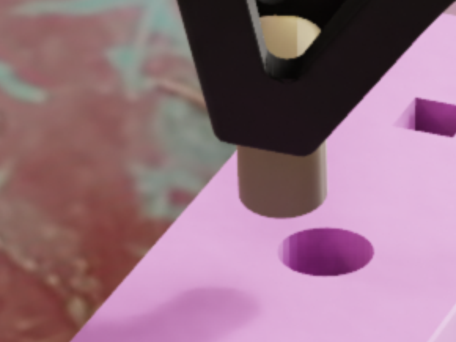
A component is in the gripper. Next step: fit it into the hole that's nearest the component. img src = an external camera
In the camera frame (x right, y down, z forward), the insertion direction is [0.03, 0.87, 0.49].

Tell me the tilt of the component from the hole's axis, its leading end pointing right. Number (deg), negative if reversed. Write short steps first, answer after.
Leading end at (283, 192)
20 mm back along its center line: (279, 80)
If it were straight, that would be at (281, 72)
The difference has a component of 2.3 px left
At about 6.92 px/mm, that's 2.3 / 6.92 = 0.3 mm
Its back end leans asin(0.3 / 20) = 1° that way, so its leading end points right
Answer: +1
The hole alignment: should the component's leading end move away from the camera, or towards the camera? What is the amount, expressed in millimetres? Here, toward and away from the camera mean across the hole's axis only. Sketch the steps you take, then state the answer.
Leading end at (283, 192), hole at (325, 251)
Gap along the axis ≈ 13.4 mm
Pushed straight in, it lands at (283, 272)
Its miss has a component of 19.9 px towards the camera
Scale that way ≈ 3.39 px/mm
Offset = 19.9 / 3.39 = 5.9 mm
Answer: Away, 5.9 mm
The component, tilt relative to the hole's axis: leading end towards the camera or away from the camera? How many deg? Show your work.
If it were straight, the component would be seen about 61° from end-on
It's seen about 54° from end-on
Its back end leans 61 - 54 = 7° towards the camera, so its leading end points away from the camera
Answer: Away, 7 deg
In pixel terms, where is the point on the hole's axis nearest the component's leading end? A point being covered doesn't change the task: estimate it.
(325, 173)
